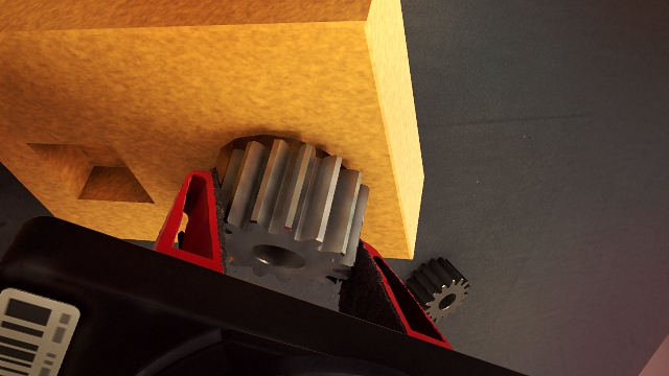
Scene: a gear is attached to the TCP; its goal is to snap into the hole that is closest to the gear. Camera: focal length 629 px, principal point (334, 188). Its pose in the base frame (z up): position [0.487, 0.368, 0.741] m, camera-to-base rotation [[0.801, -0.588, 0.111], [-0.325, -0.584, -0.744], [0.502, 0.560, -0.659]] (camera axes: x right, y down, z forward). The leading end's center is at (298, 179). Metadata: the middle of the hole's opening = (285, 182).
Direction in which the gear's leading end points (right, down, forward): [0.20, -0.86, 0.46]
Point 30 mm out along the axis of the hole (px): (260, 268)
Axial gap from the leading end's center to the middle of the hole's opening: 2.4 mm
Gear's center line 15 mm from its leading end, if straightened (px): (287, 221)
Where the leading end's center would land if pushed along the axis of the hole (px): (300, 172)
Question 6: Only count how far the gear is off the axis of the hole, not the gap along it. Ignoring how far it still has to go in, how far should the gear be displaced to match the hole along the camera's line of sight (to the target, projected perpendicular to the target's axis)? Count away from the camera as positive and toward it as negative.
+7.3 mm
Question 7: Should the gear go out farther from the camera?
Yes
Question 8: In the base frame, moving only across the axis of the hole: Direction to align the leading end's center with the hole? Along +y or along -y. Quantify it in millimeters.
-y, 4.3 mm
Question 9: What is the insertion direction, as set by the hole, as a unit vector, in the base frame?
[0.69, 0.00, -0.72]
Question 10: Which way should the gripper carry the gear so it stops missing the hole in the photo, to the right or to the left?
It should carry it to the left.
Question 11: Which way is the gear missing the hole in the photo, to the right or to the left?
It's missing it to the right.
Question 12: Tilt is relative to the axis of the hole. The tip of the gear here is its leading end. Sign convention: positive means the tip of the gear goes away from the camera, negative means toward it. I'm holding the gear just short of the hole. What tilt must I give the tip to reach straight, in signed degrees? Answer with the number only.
6.1
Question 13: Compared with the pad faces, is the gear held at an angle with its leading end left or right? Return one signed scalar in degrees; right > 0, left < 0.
0.0
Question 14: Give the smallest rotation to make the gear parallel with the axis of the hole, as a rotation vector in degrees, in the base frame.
[-4, 3, -4]
